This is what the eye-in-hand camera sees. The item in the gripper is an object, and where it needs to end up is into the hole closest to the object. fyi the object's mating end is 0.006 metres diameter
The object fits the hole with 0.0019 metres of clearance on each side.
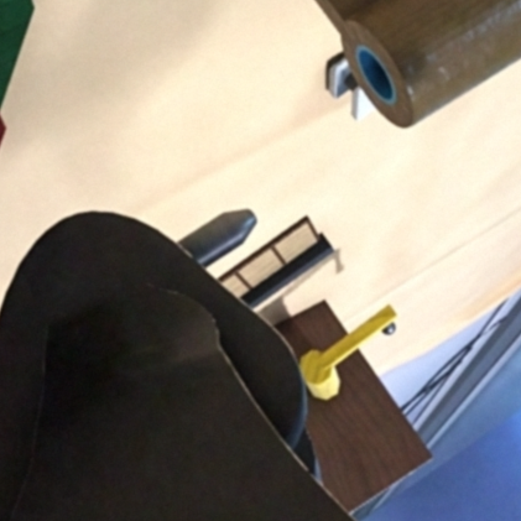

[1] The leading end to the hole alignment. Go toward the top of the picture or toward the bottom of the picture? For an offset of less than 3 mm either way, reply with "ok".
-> up
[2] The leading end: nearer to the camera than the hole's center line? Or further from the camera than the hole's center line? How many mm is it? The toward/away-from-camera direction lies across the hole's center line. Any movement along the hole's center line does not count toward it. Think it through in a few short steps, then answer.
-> Leading end at (253, 214), hole at (375, 75)
Gap along the axis ≈ 31.5 mm
Pushed straight in, it lands at (414, 115)
Its miss has a component of 11.9 px nearer to the camera
Scale that way ≈ 2.05 px/mm
Offset = 11.9 / 2.05 = 5.8 mm
So: 5.8 mm nearer
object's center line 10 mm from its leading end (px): (201, 248)
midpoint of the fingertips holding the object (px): (122, 271)
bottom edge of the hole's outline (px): (390, 99)
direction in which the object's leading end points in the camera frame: [0.83, -0.52, 0.21]
